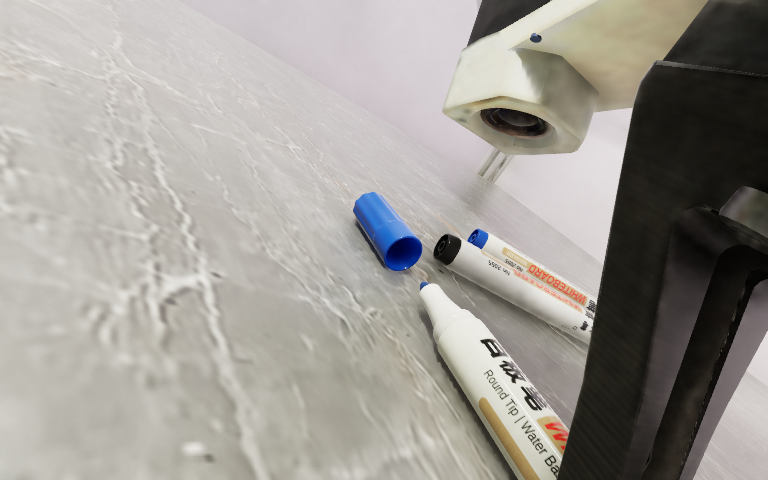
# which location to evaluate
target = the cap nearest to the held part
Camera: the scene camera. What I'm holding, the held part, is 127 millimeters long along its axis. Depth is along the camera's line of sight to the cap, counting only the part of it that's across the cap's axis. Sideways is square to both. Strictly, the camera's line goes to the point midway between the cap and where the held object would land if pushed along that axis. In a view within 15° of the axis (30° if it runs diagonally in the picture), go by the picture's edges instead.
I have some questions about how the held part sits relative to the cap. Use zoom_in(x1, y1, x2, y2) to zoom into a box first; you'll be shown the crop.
zoom_in(340, 210, 520, 390)
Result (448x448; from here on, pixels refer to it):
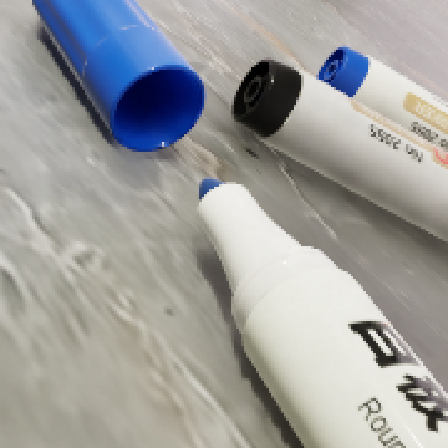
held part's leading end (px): (204, 181)
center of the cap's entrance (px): (158, 109)
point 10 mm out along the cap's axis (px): (190, 152)
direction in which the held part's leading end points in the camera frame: [-0.35, -0.52, 0.78]
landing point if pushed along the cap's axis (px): (149, 105)
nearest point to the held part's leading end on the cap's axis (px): (214, 185)
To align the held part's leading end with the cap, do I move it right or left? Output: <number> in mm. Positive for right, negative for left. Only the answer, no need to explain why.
0.6
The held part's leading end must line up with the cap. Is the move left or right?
right
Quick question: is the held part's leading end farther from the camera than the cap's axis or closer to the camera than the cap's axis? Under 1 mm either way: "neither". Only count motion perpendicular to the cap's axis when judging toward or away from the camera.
closer
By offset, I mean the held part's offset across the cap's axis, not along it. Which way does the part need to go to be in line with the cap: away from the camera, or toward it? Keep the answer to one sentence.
It needs to go away from the camera.
